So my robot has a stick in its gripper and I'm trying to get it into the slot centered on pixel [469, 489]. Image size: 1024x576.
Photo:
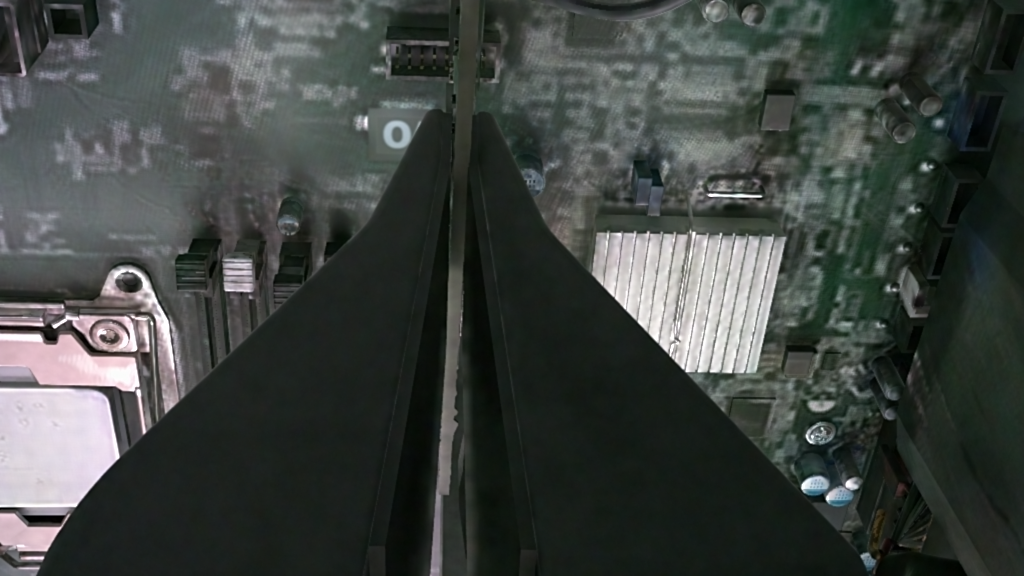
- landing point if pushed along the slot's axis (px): (442, 482)
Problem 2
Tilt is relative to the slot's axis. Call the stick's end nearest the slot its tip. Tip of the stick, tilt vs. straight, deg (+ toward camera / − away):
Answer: -19°
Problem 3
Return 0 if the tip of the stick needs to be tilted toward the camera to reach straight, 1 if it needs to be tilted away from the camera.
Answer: 0
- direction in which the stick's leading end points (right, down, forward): [-0.07, 0.60, 0.79]
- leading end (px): (444, 410)
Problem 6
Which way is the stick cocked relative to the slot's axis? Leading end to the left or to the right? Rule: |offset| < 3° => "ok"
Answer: ok
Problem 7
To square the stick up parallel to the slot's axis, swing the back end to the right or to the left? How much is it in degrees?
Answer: 1° left
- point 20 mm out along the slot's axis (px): (474, 399)
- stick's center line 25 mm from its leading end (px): (449, 323)
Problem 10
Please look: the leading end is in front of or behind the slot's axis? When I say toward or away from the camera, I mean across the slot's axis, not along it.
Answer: behind
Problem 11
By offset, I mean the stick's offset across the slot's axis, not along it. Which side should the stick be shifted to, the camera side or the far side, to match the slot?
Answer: The camera side, 1 mm.
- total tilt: 19°
